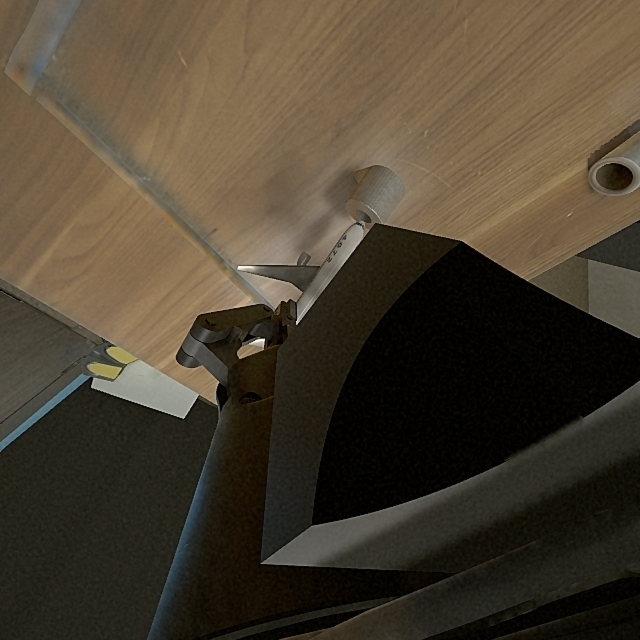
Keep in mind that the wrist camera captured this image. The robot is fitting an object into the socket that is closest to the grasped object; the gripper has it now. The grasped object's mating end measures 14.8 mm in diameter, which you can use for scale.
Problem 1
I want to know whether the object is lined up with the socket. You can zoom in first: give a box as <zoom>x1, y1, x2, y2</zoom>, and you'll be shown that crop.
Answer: <zoom>300, 190, 400, 290</zoom>
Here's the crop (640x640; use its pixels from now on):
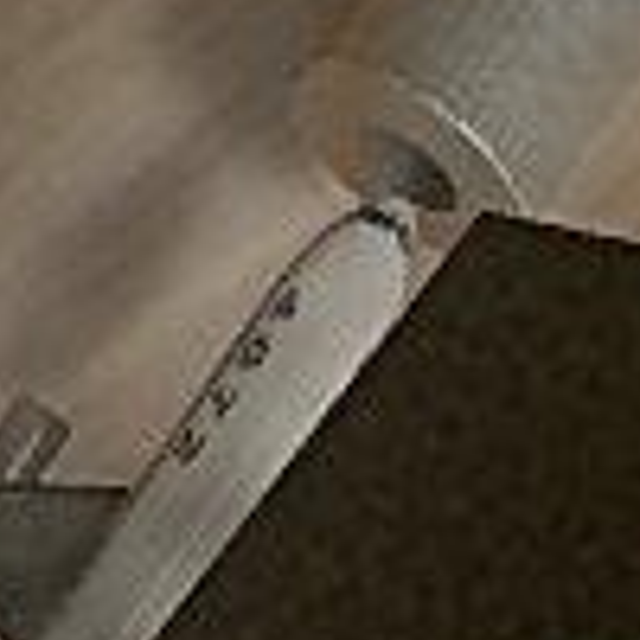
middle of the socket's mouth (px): [406, 170]
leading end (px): [405, 197]
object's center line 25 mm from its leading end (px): [293, 359]
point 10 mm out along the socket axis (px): [361, 235]
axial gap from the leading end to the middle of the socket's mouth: 2.7 mm
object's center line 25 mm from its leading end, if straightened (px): [295, 357]
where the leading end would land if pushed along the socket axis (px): [417, 179]
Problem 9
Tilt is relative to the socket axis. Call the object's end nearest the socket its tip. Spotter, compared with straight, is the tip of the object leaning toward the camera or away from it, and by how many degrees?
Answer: Toward the camera, 4°
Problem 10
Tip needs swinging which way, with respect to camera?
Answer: Away from the camera.
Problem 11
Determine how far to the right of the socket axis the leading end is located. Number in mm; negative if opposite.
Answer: 1.9
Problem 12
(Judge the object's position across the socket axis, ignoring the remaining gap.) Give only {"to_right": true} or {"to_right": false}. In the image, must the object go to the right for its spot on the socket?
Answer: {"to_right": false}
